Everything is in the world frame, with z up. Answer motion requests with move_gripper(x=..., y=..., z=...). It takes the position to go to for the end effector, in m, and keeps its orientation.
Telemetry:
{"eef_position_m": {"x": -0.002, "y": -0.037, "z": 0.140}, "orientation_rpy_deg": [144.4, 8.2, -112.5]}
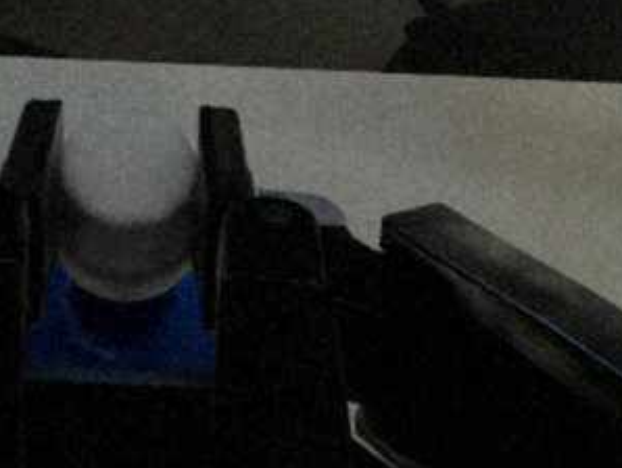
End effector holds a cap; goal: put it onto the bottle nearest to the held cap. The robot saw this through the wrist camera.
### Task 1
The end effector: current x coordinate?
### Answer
-0.002
